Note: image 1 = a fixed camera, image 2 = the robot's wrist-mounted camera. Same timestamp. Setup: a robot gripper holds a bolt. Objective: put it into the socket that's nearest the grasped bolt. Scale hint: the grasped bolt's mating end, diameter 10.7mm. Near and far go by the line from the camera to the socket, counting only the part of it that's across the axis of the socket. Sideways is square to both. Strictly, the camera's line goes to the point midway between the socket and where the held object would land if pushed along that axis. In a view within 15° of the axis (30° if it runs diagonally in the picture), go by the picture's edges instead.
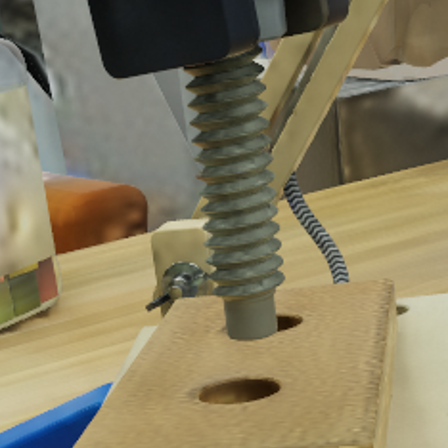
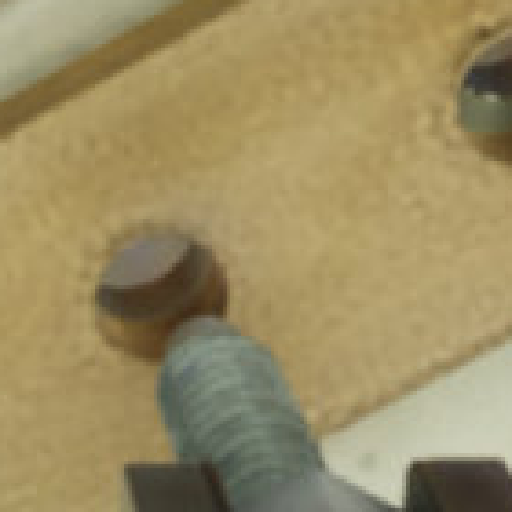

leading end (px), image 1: (252, 334)
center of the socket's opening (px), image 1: (239, 390)
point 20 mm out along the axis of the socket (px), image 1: (222, 257)
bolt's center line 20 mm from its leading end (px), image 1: (237, 198)
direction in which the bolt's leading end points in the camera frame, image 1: [0.13, 0.92, 0.36]
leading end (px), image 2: (203, 351)
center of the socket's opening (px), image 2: (162, 299)
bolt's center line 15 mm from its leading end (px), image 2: (234, 425)
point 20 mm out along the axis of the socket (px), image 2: (199, 390)
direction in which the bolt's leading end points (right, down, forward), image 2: [-0.11, -0.50, 0.86]
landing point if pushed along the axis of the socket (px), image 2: (189, 316)
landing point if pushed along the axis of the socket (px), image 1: (258, 385)

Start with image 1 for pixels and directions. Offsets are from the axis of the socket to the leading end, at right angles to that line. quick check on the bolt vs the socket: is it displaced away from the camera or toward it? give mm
away from the camera, 1 mm

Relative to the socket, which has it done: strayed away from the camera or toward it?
away

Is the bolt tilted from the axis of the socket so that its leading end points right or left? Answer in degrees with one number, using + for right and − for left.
-1

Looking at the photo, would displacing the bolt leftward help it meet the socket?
Yes

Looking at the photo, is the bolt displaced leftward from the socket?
No

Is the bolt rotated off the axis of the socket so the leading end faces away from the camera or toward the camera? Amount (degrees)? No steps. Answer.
0°

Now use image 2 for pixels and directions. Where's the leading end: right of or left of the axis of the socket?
right

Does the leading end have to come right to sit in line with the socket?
no
